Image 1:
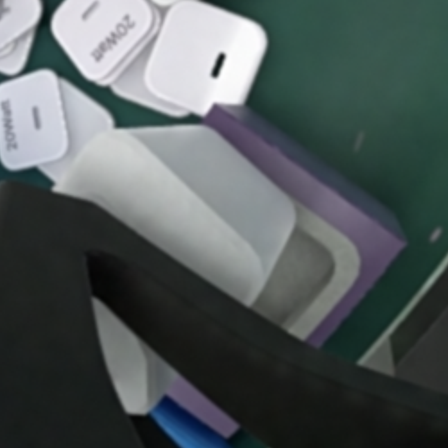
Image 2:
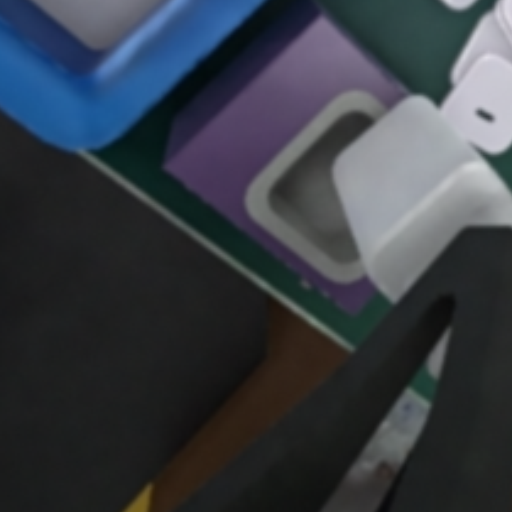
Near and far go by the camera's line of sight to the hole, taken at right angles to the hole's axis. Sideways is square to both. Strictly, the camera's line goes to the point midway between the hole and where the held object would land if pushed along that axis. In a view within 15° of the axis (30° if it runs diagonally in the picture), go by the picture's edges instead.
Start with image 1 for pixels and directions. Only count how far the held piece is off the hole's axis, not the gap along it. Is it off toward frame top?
Yes
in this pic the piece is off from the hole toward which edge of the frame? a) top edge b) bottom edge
a
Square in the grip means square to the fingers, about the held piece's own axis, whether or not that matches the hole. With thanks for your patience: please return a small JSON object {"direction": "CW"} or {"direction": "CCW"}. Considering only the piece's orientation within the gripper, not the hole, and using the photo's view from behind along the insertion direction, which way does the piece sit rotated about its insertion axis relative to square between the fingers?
{"direction": "CW"}
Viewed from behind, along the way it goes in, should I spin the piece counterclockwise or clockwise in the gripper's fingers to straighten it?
counterclockwise
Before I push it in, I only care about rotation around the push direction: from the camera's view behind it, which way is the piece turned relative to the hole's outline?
Clockwise
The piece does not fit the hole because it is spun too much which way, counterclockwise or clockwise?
clockwise
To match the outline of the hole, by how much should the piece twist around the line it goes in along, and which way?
Anticlockwise, 6°.
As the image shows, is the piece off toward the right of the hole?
No
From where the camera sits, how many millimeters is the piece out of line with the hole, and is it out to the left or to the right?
8.0 mm, to the left
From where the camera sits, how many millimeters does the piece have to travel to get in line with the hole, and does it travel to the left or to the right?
8.0 mm, to the right
